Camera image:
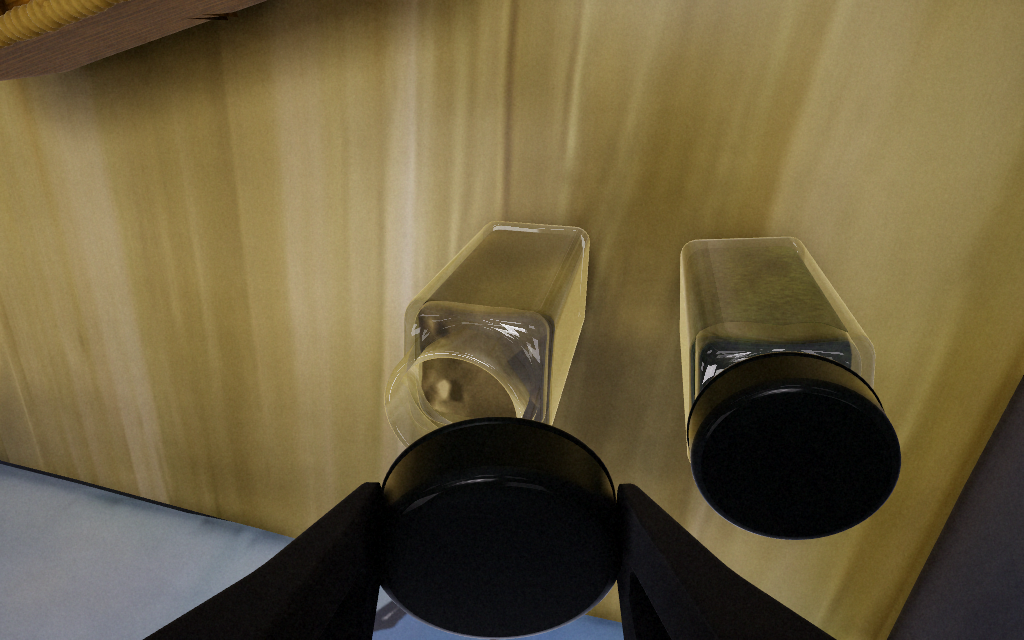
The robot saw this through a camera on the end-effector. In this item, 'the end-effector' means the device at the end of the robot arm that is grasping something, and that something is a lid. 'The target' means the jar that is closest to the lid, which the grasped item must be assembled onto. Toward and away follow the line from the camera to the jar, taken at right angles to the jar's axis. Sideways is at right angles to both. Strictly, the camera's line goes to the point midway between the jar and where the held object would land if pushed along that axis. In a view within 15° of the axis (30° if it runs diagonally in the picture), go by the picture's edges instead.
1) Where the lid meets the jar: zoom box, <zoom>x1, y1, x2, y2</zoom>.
<zoom>260, 120, 780, 640</zoom>
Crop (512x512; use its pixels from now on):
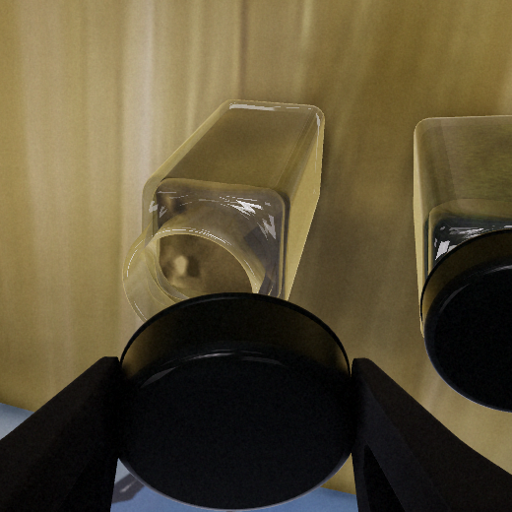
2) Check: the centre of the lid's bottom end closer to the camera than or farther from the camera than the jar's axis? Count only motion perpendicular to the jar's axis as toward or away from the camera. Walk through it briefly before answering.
Leading end at [234, 380], jar at [190, 291]
Gap along the axis ≈ 34.1 mm
Pushed straight on, it lands at [269, 283]
Its miss has a component of 41.5 px closer to the camera
Scale that way ≈ 3.32 px/mm
Offset = 41.5 / 3.32 = 12.5 mm
So: Closer
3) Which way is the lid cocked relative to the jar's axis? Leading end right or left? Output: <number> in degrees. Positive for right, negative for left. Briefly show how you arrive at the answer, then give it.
Leading end at [234, 380]
10 mm back along its center line: [234, 424]
If it were straight, that would be at [220, 419]
The difference has a component of 15.2 px right
At about 5.75 px/mm, that's 15.2 / 5.75 = 2.6 mm
Its tail end leans asin(2.6 / 10) = 15° that way, so its leading end points left
So: -15
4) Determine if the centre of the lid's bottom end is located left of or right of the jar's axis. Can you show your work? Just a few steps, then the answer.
Leading end at [234, 380], jar at [190, 291]
Gap along the axis ≈ 34.1 mm
Pushed straight on, it lands at [269, 283]
Its miss has a component of 68.2 px right
Scale that way ≈ 4.08 px/mm
Offset = 68.2 / 4.08 = 16.7 mm
So: Right
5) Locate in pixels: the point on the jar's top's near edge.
[216, 232]
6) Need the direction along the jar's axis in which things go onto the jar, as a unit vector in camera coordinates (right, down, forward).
[0.23, -0.41, 0.88]
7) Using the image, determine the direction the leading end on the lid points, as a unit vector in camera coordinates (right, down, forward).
[-0.02, -0.51, 0.86]
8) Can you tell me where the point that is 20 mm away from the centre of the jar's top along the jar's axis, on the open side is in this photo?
[162, 341]
